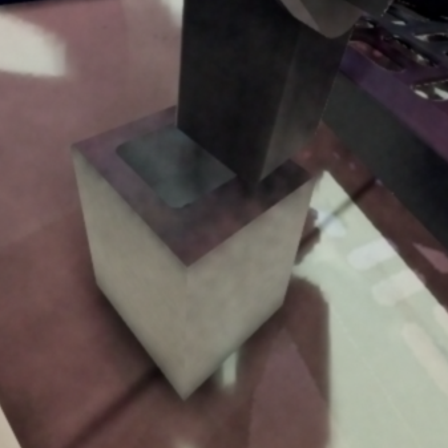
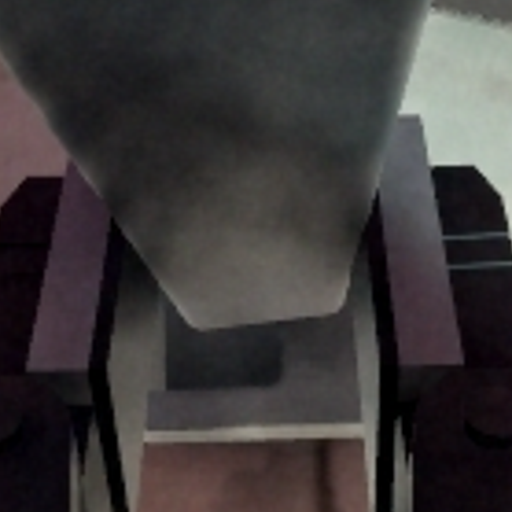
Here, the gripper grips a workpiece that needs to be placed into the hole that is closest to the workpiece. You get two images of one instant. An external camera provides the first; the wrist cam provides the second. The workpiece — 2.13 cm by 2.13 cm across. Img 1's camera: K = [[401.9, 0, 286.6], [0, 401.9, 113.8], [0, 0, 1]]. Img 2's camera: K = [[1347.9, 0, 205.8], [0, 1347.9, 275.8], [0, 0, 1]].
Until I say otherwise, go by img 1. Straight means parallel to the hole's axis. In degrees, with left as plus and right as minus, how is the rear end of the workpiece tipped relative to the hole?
-3°
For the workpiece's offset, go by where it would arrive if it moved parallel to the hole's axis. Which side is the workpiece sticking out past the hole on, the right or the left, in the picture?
right
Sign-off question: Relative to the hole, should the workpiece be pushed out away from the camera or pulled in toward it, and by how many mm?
Out away from the camera, 1.7 mm
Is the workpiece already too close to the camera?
Yes
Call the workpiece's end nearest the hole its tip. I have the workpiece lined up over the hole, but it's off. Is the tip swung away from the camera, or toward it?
Away from the camera.
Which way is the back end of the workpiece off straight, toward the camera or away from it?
Toward the camera, by 4°.
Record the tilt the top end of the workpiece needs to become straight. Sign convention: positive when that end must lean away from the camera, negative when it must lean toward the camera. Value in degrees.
4°
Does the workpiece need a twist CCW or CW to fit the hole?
It needs a 5° twist CW.
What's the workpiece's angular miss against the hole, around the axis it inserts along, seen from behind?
5 degrees counterclockwise
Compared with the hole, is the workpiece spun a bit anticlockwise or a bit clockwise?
anticlockwise
